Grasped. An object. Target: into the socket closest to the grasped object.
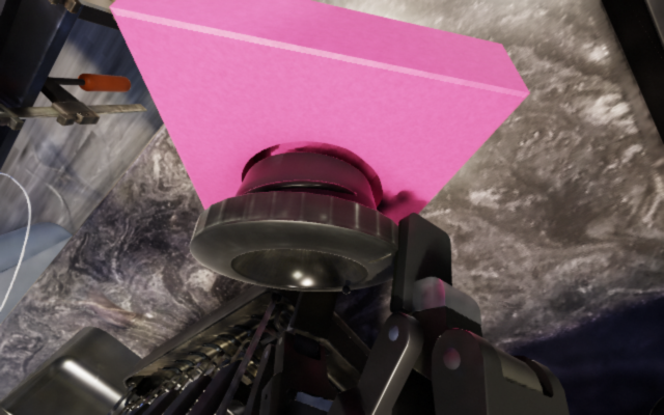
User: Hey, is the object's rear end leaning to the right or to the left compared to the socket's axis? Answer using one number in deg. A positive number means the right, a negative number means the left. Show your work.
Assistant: Leading end at (308, 192)
30 mm back along its center line: (303, 247)
If it were straight, that would be at (303, 246)
The difference has a component of 0.3 px to the right
At about 2.17 px/mm, that's 0.3 / 2.17 = 0.1 mm
Its rear end leans asin(0.1 / 30) = 0° that way
Answer: 0
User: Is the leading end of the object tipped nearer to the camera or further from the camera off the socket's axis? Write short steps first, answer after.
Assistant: If it were straight, the object would be seen about 56° from end-on
It's seen about 57° from end-on
Its rear end leans 57 - 56 = 1° further from the camera, so its leading end points nearer to the camera
Answer: Nearer
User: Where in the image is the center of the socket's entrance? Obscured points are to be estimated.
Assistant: (313, 193)
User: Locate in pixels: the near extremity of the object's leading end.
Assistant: (312, 151)
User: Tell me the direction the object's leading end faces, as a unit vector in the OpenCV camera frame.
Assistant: [0.04, -0.87, 0.50]
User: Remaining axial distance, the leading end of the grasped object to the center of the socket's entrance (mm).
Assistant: 1.5 mm
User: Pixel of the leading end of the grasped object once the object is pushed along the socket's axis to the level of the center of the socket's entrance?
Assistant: (309, 190)
